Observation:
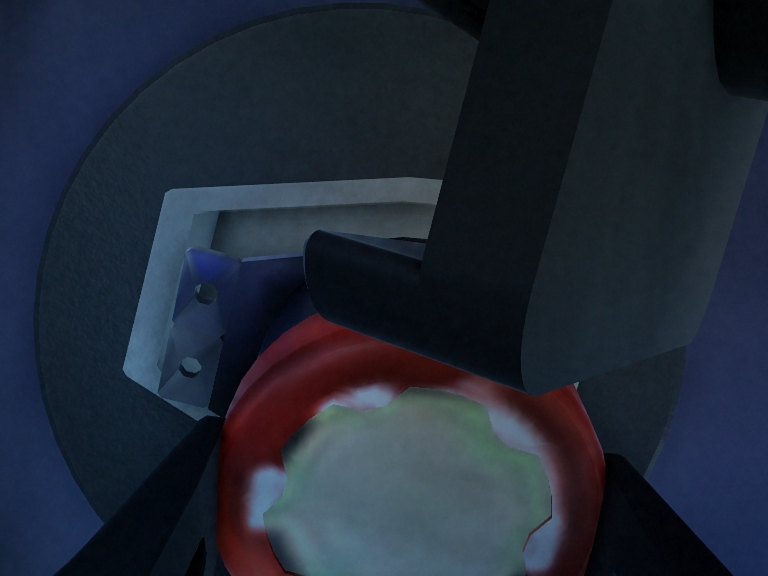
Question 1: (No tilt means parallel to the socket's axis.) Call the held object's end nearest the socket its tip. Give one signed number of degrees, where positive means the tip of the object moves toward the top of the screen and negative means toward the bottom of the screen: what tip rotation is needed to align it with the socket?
-13.2

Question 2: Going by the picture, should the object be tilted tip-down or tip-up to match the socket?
tip-down

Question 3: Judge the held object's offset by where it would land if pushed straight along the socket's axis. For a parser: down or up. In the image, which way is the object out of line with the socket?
down

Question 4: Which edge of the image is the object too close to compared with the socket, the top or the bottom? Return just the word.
bottom
